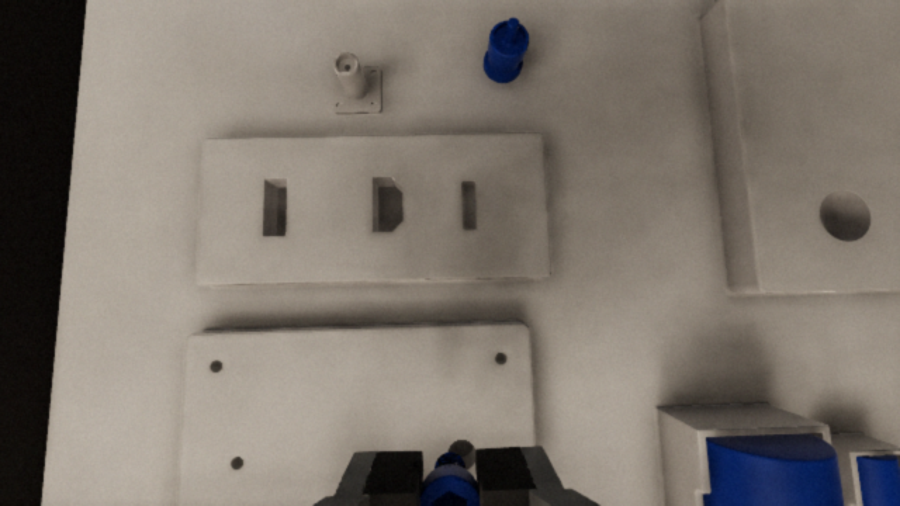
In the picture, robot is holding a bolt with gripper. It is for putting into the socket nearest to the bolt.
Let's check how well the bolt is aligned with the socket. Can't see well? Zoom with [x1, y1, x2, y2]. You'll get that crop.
[380, 336, 550, 506]
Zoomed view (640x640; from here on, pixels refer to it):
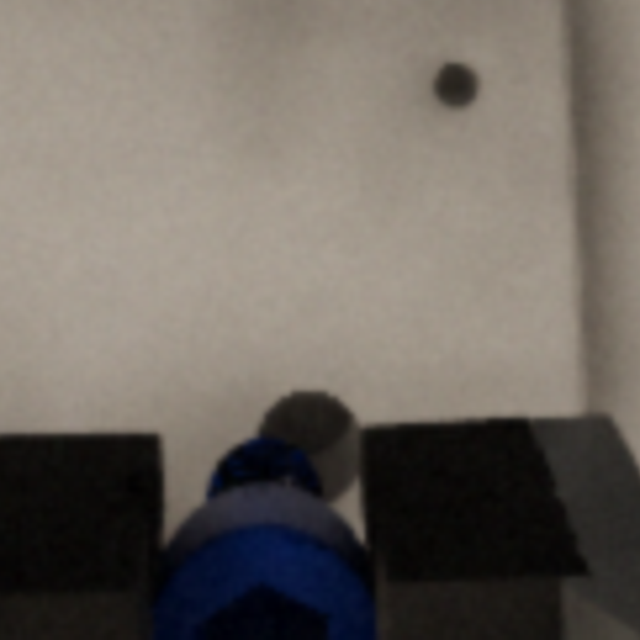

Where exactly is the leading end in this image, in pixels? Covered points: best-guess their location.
[264, 500]

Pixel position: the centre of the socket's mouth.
[310, 448]

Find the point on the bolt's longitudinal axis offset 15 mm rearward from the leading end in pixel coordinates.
[264, 576]

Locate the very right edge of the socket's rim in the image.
[363, 443]

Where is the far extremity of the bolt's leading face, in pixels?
[269, 566]

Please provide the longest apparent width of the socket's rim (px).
113

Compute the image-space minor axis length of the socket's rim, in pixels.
106

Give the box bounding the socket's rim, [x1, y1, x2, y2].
[257, 392, 363, 504]

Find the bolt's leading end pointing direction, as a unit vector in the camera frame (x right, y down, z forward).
[0.00, 0.27, 0.96]

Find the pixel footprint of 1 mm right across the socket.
12.0

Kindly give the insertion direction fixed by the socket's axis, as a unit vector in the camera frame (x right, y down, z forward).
[-0.02, 0.11, 0.99]

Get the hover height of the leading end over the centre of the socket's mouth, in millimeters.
18

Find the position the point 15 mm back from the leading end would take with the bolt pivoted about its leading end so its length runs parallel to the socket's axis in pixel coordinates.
[269, 622]

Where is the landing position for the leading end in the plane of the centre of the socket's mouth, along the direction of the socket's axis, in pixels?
[260, 397]

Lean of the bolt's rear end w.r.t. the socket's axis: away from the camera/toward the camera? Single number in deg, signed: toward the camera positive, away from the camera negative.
9

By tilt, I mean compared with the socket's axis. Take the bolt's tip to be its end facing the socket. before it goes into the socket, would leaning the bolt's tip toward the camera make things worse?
no

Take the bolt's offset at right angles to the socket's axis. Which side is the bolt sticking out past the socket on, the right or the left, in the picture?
left

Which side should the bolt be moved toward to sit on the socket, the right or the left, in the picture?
right

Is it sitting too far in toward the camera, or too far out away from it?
Too far in toward the camera

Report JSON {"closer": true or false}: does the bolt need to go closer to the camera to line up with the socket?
{"closer": false}

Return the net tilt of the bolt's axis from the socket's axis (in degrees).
9
